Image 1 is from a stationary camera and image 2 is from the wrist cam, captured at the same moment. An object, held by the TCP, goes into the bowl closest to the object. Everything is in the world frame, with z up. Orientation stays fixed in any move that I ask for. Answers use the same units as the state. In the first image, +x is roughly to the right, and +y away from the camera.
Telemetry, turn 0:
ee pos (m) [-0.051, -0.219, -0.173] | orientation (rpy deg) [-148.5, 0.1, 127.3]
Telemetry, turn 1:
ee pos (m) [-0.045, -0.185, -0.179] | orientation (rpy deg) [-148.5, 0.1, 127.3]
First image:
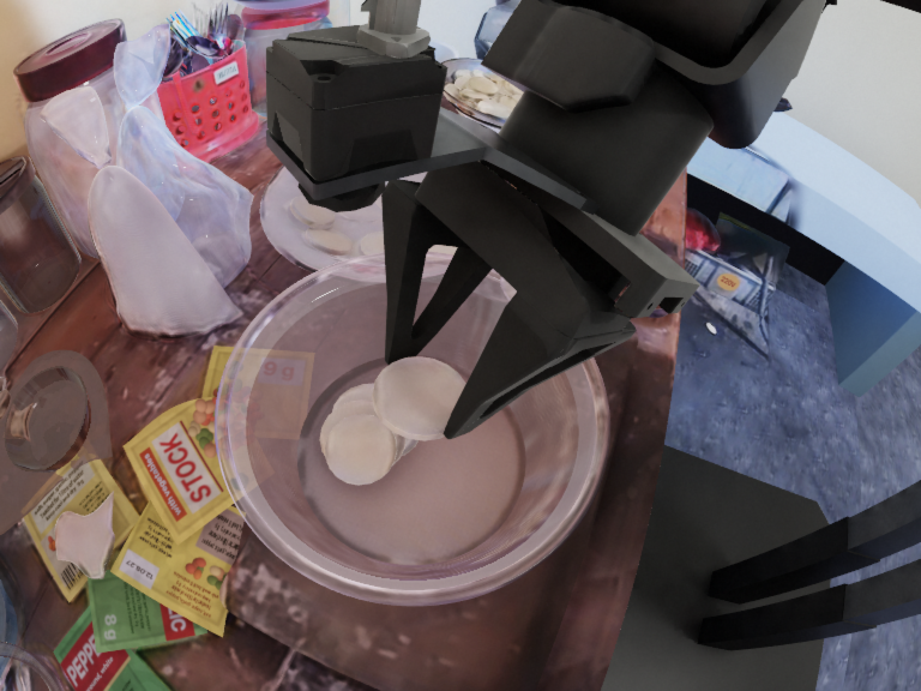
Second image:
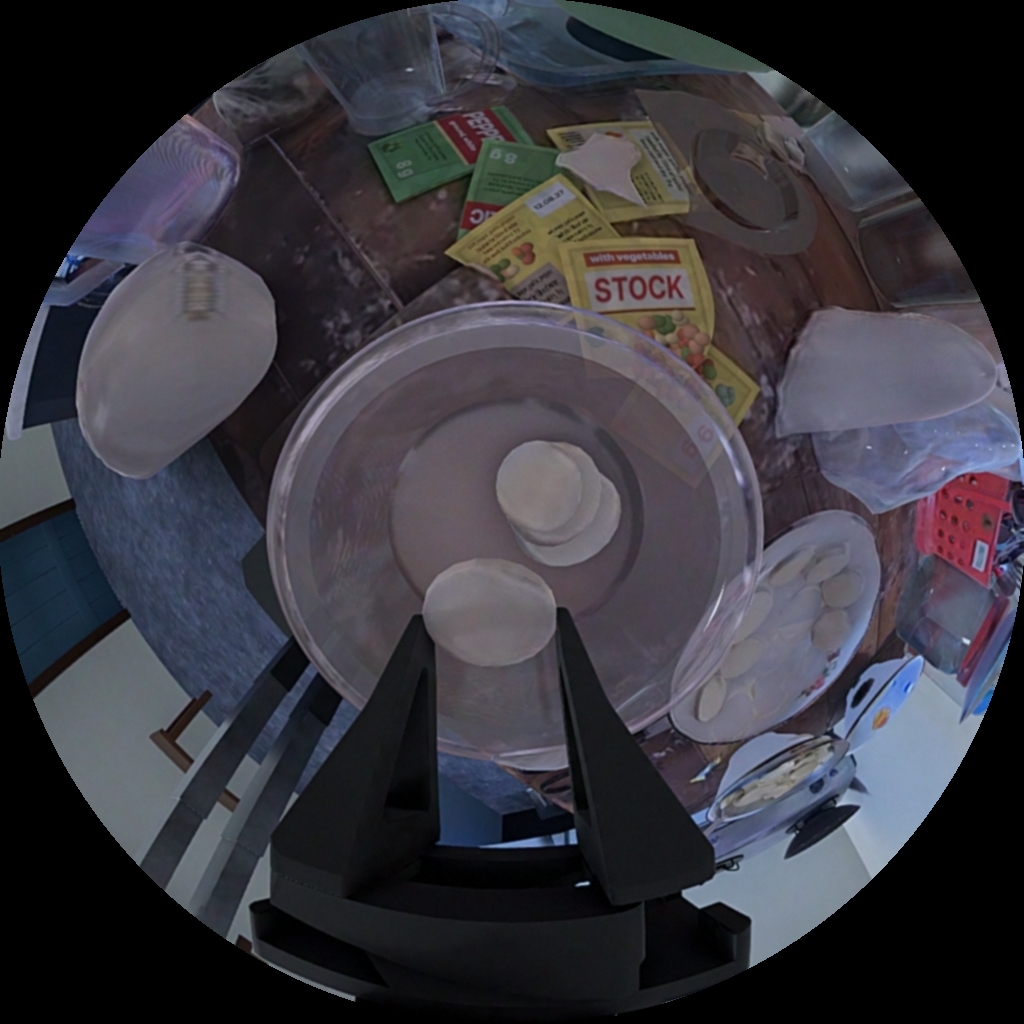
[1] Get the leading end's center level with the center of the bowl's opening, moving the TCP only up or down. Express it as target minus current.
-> [0.000, 0.000, -0.005]
